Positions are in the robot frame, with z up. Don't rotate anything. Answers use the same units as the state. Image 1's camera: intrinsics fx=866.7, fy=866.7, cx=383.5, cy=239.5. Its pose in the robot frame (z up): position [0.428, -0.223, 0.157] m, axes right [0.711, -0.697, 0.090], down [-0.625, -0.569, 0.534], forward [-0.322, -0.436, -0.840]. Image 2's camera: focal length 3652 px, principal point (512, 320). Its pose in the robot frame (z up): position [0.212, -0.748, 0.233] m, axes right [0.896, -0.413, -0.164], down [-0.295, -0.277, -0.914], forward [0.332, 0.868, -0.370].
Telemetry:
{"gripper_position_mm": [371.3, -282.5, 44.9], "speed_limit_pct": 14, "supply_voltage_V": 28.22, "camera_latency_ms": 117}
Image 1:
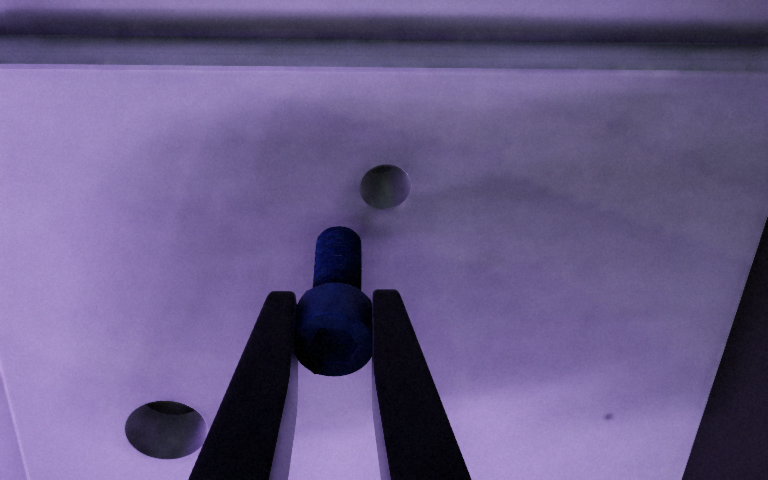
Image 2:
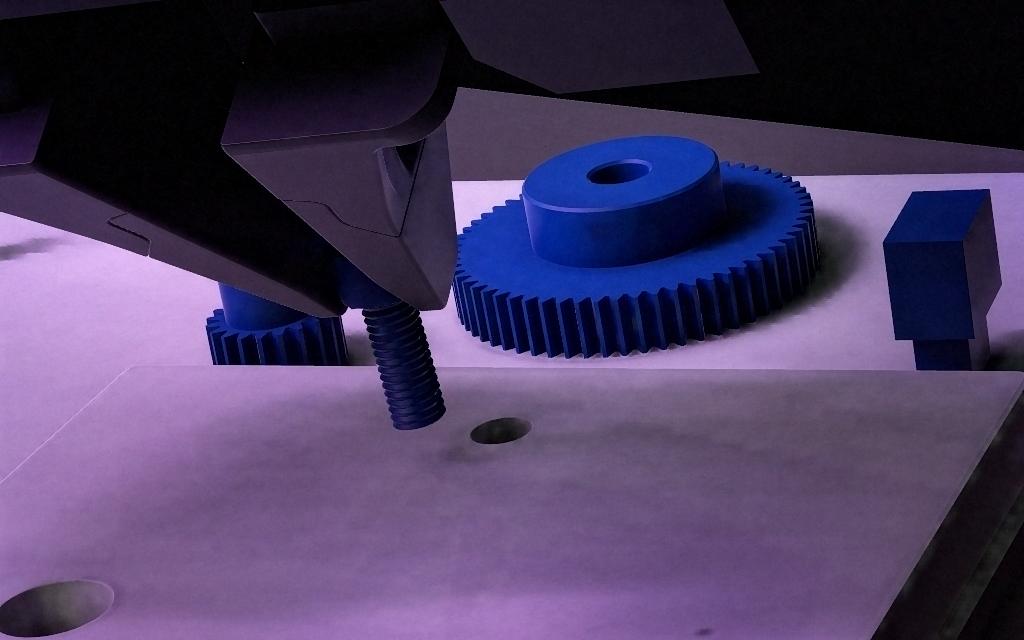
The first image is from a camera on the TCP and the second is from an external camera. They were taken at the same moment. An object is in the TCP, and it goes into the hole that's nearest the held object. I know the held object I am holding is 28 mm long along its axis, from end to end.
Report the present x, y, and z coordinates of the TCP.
[371.3, -282.5, 44.9]

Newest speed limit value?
14%

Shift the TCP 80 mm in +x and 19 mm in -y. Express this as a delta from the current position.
[80.0, -19.0, 0.0]

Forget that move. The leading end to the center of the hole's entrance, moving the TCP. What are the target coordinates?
[383.2, -283.2, 39.2]
